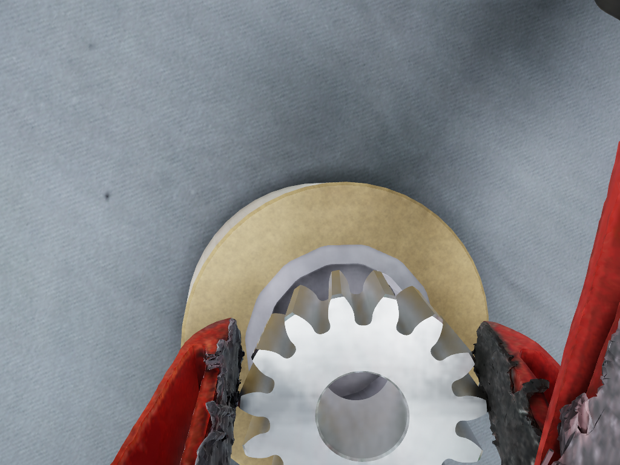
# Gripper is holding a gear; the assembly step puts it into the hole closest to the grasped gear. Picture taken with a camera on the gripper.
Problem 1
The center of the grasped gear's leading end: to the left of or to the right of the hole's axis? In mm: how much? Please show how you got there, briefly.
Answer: Leading end at [355, 365], hole at [343, 341]
Gap along the axis ≈ 29.1 mm
Pushed straight in, it lands at [326, 330]
Its miss has a component of 17.7 px to the left
Scale that way ≈ 3.6 px/mm
Offset = 17.7 / 3.6 = 4.9 mm
Answer: Left, 4.9 mm
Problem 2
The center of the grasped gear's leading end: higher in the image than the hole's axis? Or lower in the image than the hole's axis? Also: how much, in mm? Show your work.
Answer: Leading end at [355, 365], hole at [343, 341]
Gap along the axis ≈ 29.1 mm
Pushed straight in, it lands at [326, 330]
Its miss has a component of 11.9 px toward the top of the picture
Scale that way ≈ 3.62 px/mm
Offset = 11.9 / 3.62 = 3.3 mm
Answer: Higher, 3.3 mm
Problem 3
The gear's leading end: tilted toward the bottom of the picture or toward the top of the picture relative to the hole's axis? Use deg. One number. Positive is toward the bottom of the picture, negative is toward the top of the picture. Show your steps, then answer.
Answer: Leading end at [355, 365]
20 mm back along its center line: [360, 403]
If it were straight, that would be at [385, 402]
The difference has a component of 0.8 px toward the bottom of the picture
At about 5.42 px/mm, that's 0.8 / 5.42 = 0.1 mm
Its tail end leans asin(0.1 / 20) = 0° that way
Answer: 0
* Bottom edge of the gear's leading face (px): [354, 459]
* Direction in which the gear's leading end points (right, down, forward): [0.04, -0.09, 1.00]
